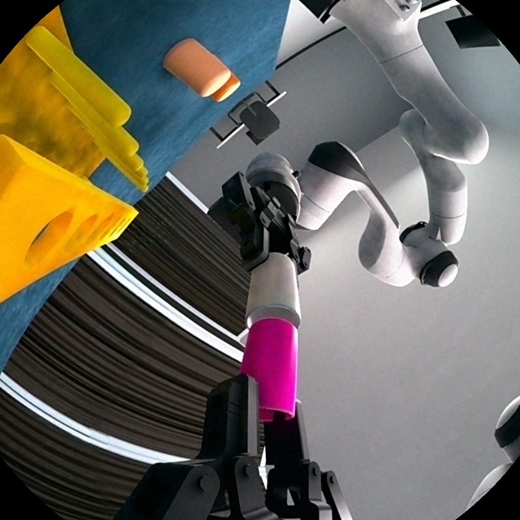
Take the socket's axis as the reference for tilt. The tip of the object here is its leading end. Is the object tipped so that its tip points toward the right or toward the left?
Its tip points toward the right.
